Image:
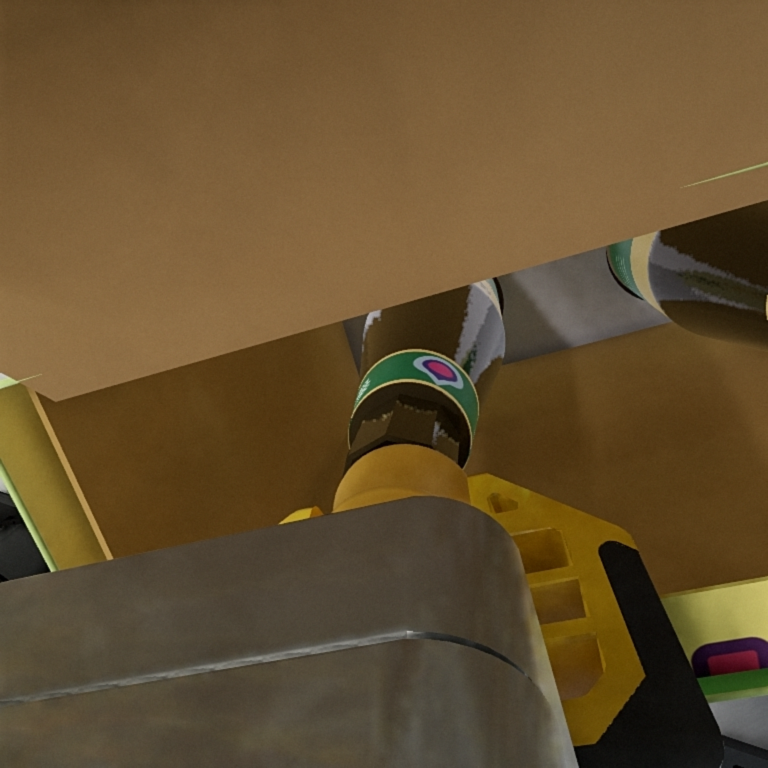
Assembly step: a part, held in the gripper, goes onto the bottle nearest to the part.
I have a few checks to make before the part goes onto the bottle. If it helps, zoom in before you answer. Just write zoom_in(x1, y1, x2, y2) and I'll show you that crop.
zoom_in(290, 400, 550, 660)
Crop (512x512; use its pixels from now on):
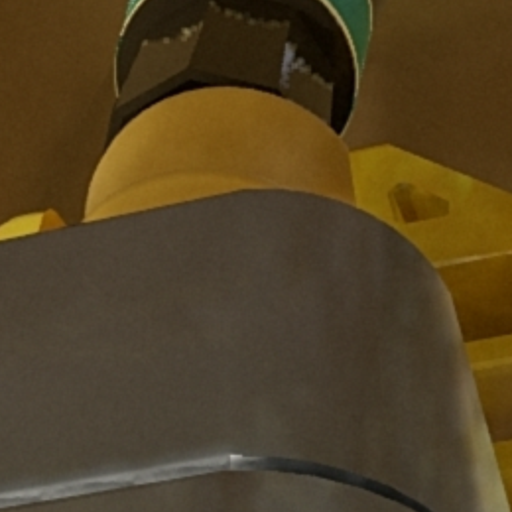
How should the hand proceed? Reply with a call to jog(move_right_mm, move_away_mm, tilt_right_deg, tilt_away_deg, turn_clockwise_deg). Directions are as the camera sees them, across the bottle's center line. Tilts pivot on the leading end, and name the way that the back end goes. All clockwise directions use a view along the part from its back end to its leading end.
jog(-3.5, -3.2, -1, 0, 0)
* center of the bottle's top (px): x=209, y=178
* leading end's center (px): x=230, y=218
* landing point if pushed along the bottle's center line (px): x=232, y=209
